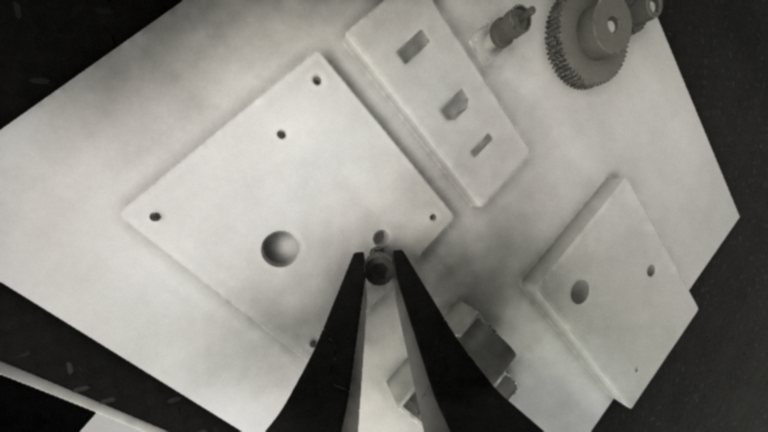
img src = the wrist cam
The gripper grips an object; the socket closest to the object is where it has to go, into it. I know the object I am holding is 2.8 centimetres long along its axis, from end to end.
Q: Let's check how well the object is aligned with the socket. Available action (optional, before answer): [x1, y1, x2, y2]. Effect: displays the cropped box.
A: [320, 200, 420, 300]
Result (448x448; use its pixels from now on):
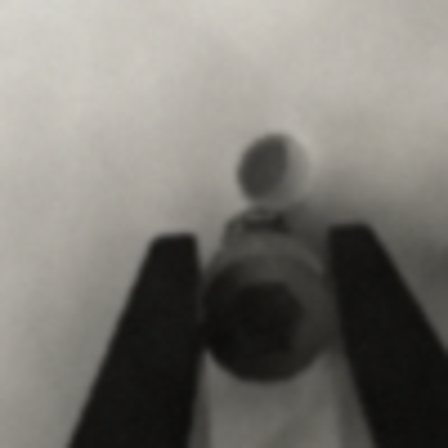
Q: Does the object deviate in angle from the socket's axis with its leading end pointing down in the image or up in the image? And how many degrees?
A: up, 2°
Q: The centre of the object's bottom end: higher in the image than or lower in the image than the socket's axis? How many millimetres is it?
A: lower, 7 mm
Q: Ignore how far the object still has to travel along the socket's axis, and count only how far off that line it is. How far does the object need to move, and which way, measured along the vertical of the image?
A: 7 mm toward the top
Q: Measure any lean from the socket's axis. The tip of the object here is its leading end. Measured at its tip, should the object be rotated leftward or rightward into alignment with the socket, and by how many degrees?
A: Leftward, 15°
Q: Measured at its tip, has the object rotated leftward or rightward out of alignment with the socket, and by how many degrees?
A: Rightward, 15°
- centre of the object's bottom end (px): (256, 241)
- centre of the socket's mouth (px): (276, 172)
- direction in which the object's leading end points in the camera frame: [-0.06, -0.12, 0.99]
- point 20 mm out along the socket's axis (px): (334, 205)
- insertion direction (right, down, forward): [-0.31, -0.09, 0.95]
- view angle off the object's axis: 15°
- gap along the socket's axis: 3 mm
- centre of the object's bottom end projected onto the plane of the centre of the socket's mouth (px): (250, 236)
